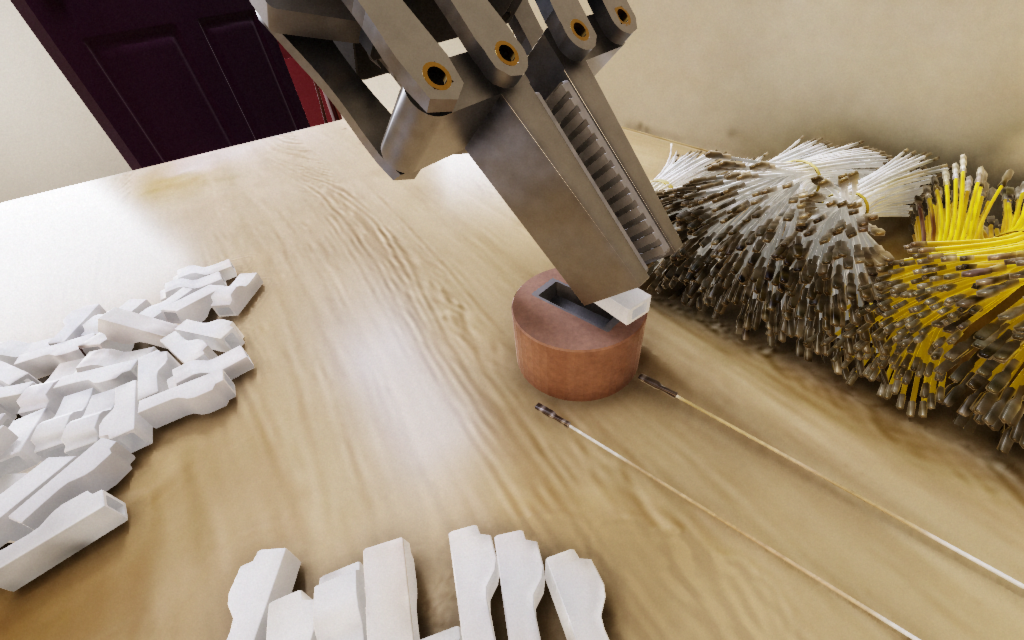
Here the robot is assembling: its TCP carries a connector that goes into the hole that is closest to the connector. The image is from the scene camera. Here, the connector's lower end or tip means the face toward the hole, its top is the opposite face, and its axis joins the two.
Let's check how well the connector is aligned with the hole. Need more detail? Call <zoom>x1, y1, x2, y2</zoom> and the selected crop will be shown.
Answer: <zoom>530, 190, 770, 430</zoom>
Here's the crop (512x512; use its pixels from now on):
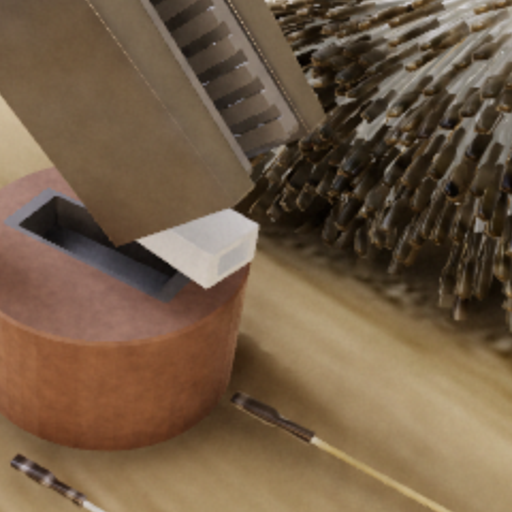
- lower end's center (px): (162, 230)
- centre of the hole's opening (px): (102, 240)
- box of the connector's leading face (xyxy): [79, 178, 255, 291]
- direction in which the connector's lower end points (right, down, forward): [0.10, 0.73, 0.68]
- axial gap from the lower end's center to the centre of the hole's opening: 6.6 mm
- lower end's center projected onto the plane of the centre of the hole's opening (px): (160, 263)
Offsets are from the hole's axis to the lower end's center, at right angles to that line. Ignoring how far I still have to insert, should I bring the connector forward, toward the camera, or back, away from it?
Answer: I should bring it back.
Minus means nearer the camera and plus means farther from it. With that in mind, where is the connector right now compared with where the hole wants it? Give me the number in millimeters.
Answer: -5.0 mm
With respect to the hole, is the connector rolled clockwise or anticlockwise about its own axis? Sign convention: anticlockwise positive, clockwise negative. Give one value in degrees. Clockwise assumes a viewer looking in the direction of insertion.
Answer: -12
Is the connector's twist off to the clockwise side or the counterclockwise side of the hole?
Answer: clockwise
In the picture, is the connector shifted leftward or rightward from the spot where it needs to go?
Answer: It's shifted rightward.
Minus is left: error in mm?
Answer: 9.2 mm
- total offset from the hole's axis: 10.5 mm
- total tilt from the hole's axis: 2°
